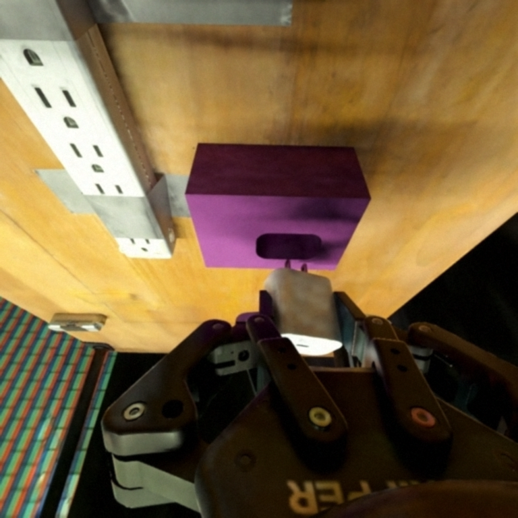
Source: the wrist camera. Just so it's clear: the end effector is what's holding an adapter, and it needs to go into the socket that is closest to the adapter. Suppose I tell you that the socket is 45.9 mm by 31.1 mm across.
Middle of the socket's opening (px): x=287, y=247
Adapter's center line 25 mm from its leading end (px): x=298, y=294
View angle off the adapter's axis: 55 degrees
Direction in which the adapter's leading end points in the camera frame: [0.02, -0.81, 0.59]
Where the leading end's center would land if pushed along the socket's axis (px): x=294, y=248

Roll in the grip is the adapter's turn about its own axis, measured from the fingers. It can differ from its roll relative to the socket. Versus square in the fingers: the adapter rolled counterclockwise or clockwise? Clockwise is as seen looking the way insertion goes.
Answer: Clockwise

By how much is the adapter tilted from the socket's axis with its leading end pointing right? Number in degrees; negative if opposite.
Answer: 0

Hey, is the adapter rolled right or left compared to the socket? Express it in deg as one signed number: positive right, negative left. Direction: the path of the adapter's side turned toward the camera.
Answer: +20

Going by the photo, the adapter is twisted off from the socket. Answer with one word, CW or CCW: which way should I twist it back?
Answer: CCW

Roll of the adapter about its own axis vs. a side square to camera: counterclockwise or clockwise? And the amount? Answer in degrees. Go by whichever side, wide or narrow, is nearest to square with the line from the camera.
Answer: 30 degrees clockwise
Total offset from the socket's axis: 5.1 mm
